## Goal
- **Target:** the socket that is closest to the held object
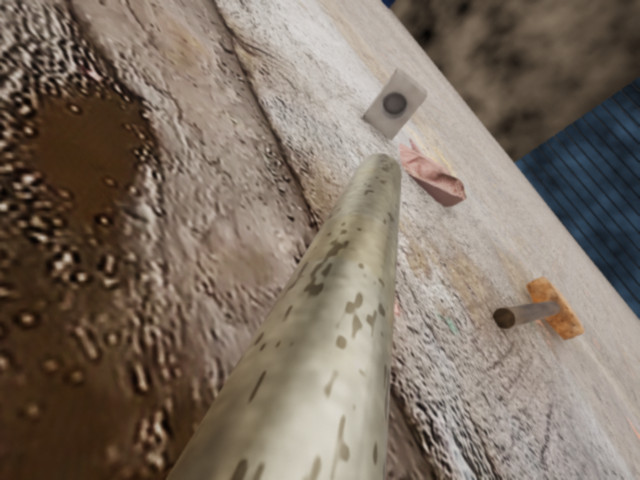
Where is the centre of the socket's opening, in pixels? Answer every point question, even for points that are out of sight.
[393, 106]
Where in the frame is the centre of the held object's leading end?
[378, 176]
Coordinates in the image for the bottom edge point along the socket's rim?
[392, 119]
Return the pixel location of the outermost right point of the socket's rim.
[407, 106]
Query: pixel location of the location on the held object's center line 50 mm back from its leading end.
[372, 194]
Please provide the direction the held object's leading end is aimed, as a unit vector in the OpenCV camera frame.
[0.23, -0.40, 0.89]
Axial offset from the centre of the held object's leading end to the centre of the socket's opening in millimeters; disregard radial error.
Hard to tell when looking along the axis: roughly 217 to 269 mm. A look from the side would settle it.
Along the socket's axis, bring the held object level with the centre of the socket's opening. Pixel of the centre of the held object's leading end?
[394, 105]
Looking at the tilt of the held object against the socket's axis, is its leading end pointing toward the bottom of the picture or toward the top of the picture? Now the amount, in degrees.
down, 8.6°
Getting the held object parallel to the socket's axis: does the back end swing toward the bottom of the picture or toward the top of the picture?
down
